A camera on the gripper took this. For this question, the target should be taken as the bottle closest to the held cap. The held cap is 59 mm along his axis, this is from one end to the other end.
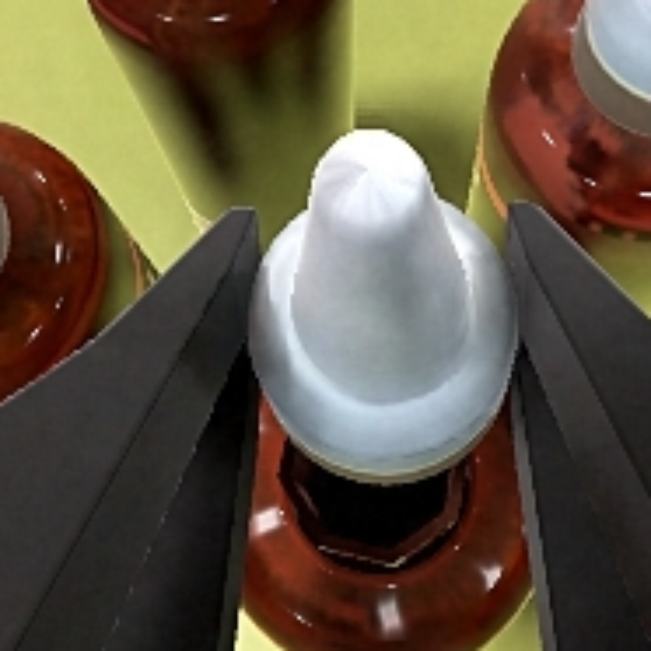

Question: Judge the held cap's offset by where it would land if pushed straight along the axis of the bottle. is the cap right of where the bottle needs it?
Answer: yes
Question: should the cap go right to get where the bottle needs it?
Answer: no
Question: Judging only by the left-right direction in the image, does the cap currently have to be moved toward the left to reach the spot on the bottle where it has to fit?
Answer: Yes
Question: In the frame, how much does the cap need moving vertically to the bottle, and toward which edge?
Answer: 10.4 mm, toward the bottom edge
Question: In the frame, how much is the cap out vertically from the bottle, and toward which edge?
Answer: 10.4 mm, toward the top edge
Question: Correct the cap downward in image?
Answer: Yes
